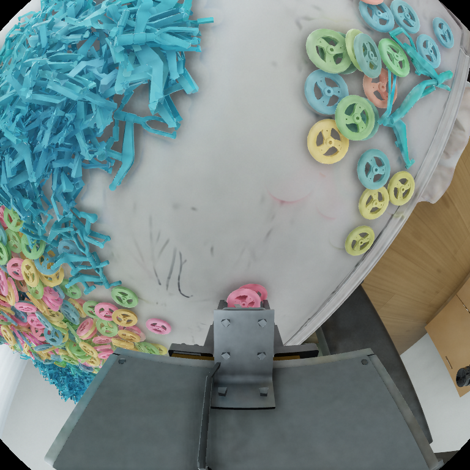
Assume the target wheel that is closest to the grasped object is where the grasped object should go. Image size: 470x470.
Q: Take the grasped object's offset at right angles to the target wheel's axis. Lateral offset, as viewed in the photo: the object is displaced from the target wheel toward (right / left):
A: Left
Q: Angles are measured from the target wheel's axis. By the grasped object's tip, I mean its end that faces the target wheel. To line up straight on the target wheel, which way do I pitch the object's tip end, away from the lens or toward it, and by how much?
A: Toward the lens, 10.9°
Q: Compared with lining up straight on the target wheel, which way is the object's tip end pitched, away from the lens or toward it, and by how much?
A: Away from the lens, 10.9°
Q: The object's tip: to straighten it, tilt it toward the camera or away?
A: Toward, by 10.9°.
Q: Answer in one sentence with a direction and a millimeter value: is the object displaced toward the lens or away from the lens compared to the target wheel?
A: It is displaced 2.6 mm toward the lens.
